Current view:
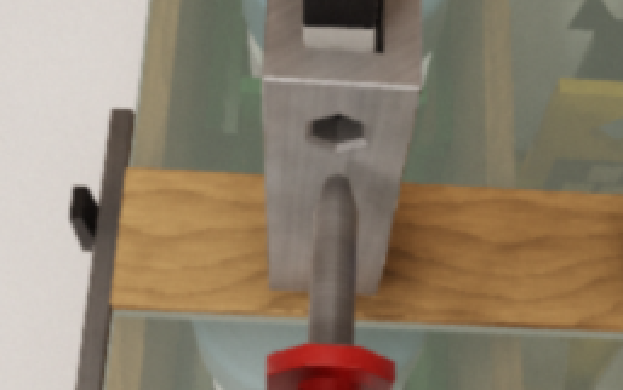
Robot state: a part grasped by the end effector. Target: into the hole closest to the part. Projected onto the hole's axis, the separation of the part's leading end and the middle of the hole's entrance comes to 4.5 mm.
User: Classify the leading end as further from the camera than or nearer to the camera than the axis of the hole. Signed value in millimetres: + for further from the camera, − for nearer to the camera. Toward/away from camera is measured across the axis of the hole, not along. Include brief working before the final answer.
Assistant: Leading end at (337,179), hole at (337,133)
Gap along the axis ≈ 4.5 mm
Pushed straight in, it lands at (338,150)
Its miss has a component of 17.6 px further from the camera
Scale that way ≈ 3.77 px/mm
Offset = 17.6 / 3.77 = 4.7 mm
Answer: 4.7

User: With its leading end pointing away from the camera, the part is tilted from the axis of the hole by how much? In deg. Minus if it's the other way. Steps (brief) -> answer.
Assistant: Leading end at (337,179)
30 mm back along its center line: (329,387)
If it were straight, that would be at (329,388)
The difference has a component of 0.8 px nearer to the camera
At about 2.38 px/mm, that's 0.8 / 2.38 = 0.3 mm
Its rear end leans asin(0.3 / 30) = 1° that way, so its leading end points further from the camera
Answer: 1
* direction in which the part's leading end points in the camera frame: [0.02, -0.92, 0.38]
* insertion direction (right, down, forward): [0.01, -0.93, 0.37]
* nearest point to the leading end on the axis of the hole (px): (336,162)
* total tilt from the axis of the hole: 1°
